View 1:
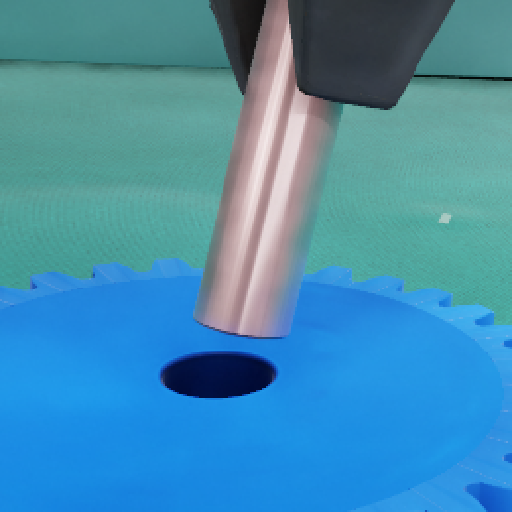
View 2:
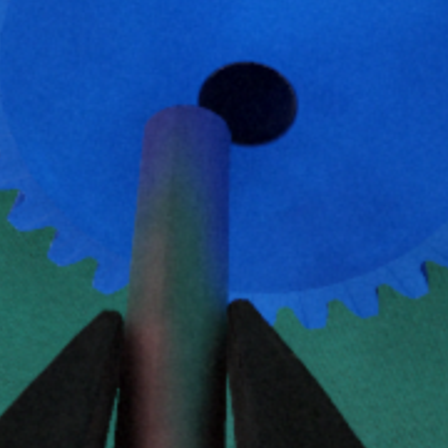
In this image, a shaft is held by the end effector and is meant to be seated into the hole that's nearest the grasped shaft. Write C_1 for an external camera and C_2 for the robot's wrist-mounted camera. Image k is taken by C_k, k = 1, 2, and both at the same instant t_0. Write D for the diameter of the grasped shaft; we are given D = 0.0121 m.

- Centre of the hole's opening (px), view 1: [219, 373]
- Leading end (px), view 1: [241, 327]
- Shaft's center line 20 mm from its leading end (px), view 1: [277, 173]
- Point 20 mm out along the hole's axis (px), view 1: [225, 231]
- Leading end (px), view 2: [187, 133]
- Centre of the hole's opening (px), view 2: [247, 105]
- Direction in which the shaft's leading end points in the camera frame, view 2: [0.03, -0.70, 0.72]
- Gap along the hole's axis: 9.7 mm
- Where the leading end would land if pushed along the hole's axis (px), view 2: [195, 97]
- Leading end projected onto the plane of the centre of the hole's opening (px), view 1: [238, 397]
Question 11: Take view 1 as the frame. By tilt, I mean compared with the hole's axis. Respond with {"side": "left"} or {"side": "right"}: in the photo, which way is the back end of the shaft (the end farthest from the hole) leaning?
{"side": "right"}
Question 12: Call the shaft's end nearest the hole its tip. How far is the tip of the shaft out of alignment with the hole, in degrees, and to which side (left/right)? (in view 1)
10 degrees, left
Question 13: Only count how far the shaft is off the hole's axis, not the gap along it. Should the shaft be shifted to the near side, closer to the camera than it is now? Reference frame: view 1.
No
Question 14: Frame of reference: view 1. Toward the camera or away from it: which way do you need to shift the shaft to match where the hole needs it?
Away
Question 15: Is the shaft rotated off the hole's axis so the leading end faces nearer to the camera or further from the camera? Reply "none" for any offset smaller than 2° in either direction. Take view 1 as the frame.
Nearer
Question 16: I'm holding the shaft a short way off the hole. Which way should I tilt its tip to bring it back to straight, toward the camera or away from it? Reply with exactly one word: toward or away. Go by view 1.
away
